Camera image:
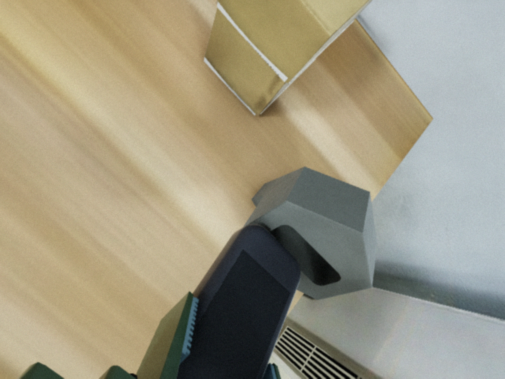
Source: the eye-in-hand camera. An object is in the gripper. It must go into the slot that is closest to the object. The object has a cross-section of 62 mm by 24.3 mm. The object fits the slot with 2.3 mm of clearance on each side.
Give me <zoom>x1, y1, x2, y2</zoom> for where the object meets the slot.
<zoom>130, 119, 390, 379</zoom>
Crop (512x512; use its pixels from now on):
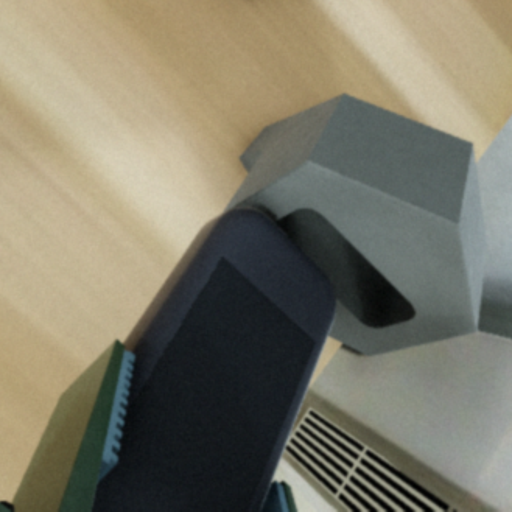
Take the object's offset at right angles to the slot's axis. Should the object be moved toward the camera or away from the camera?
away from the camera
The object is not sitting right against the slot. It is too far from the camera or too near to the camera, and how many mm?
Too near to the camera, by 2 mm.
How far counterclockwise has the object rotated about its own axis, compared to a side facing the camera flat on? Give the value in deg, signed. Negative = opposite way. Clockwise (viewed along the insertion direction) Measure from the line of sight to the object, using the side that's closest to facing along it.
-25
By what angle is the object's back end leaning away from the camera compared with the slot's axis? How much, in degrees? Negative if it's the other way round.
4
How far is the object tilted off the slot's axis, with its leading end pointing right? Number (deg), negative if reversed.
1
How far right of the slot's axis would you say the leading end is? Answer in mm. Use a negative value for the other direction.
-26
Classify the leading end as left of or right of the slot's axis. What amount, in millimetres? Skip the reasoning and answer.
26 mm left
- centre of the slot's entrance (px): (341, 271)
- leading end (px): (281, 246)
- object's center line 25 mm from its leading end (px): (256, 295)
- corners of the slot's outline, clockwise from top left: (263, 227), (309, 202), (423, 316), (369, 331)
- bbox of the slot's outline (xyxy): [263, 202, 423, 331]
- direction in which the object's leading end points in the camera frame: [0.44, -0.61, 0.67]
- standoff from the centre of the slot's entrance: 4 mm
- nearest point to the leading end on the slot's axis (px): (339, 277)
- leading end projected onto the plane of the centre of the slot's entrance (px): (284, 240)
